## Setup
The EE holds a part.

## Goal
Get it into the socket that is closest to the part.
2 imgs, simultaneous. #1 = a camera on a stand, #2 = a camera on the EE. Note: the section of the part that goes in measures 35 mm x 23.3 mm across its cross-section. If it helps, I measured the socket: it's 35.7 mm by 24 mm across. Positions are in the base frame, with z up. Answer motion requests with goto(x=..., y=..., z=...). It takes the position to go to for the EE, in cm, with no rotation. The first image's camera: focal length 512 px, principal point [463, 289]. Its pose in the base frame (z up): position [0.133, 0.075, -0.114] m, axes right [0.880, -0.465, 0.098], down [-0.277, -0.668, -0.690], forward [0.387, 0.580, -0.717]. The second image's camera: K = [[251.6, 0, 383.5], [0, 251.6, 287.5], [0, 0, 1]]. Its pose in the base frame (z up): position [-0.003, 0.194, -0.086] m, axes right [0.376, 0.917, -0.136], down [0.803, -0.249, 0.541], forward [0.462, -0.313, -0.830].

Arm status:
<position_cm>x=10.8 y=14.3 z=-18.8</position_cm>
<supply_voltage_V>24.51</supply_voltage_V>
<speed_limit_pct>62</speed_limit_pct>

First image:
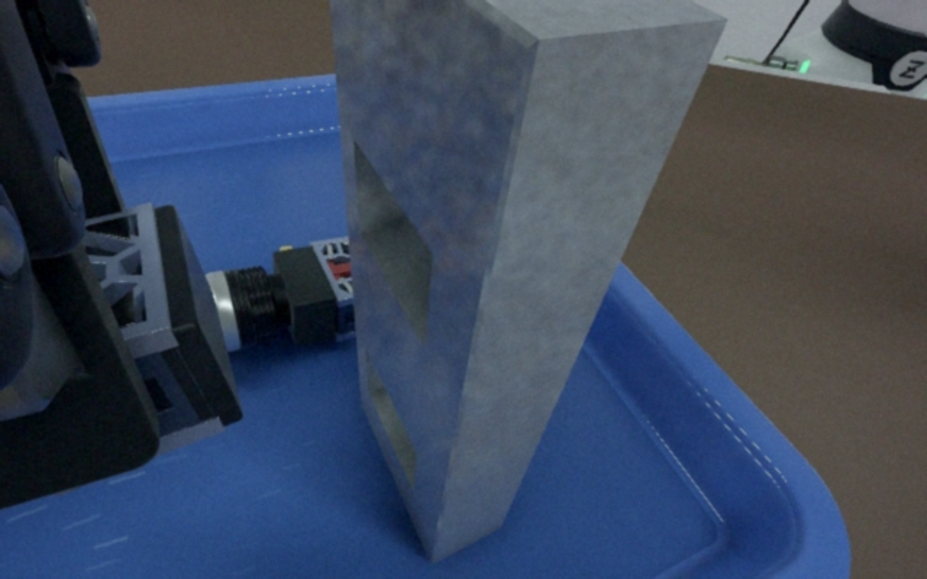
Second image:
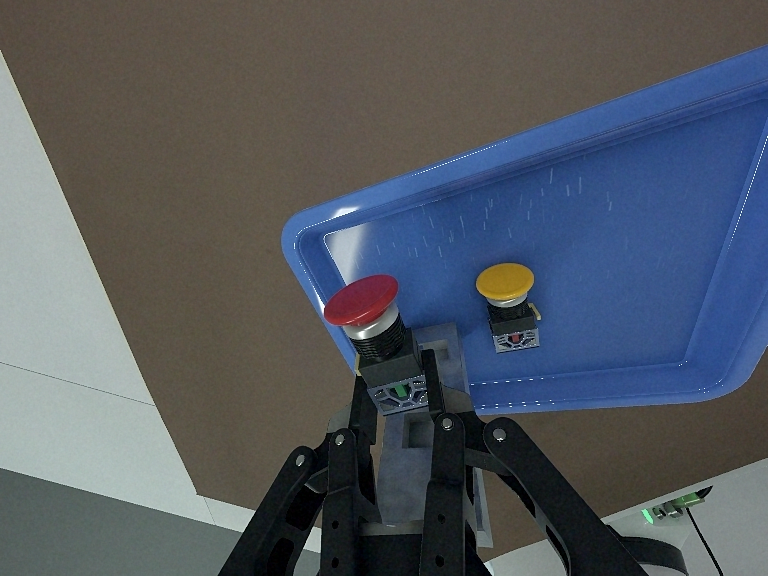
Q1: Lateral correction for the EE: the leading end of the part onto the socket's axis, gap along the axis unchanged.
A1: goto(x=10.8, y=14.4, z=-18.6)
